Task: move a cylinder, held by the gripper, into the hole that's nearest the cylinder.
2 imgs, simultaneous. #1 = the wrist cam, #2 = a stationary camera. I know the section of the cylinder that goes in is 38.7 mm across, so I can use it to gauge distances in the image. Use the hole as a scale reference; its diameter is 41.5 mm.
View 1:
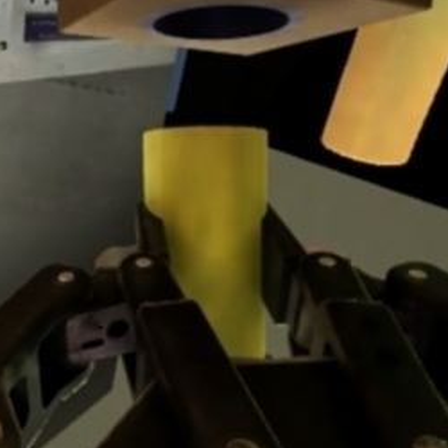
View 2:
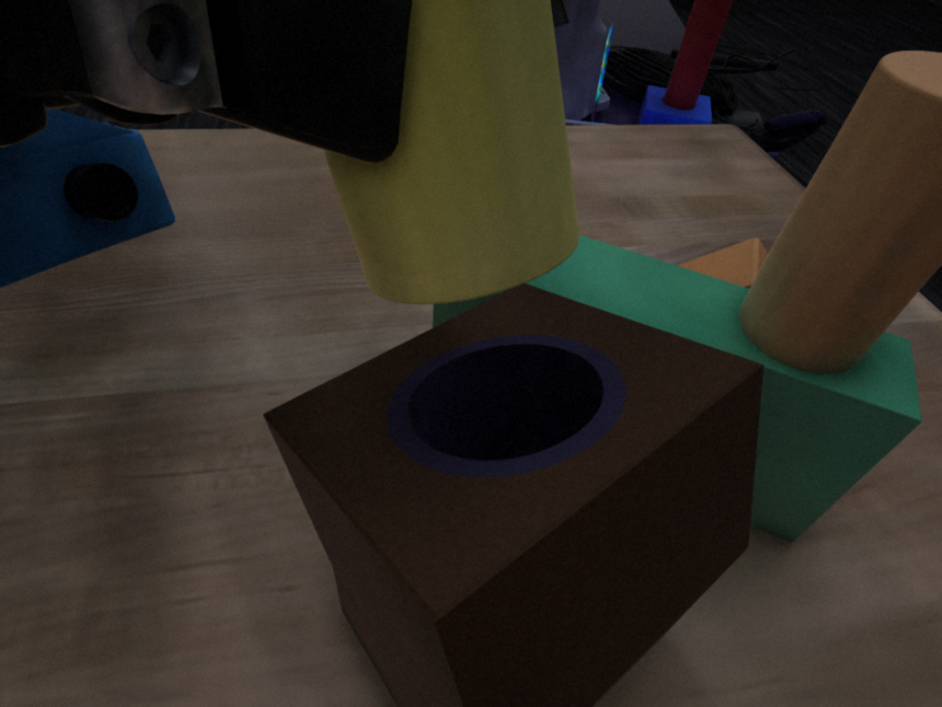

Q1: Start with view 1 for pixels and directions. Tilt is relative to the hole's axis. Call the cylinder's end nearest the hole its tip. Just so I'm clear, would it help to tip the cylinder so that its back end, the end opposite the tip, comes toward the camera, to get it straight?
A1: No
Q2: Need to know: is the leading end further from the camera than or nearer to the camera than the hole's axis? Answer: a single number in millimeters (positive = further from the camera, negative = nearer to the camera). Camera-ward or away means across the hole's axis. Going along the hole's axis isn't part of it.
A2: 0
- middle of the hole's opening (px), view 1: [219, 24]
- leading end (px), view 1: [204, 132]
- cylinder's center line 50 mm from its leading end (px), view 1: [202, 290]
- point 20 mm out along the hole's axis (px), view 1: [217, 91]
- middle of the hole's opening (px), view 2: [502, 394]
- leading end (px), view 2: [470, 257]
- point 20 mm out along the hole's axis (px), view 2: [486, 310]
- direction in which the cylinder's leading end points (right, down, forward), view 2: [0.22, 0.85, 0.47]
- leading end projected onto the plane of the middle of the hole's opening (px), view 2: [499, 404]
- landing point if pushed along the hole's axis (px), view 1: [207, 25]
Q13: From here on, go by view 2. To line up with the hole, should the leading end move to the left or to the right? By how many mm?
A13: right, 1 mm
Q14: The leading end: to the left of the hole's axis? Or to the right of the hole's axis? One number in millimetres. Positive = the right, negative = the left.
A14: -1
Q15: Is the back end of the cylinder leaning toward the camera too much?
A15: No
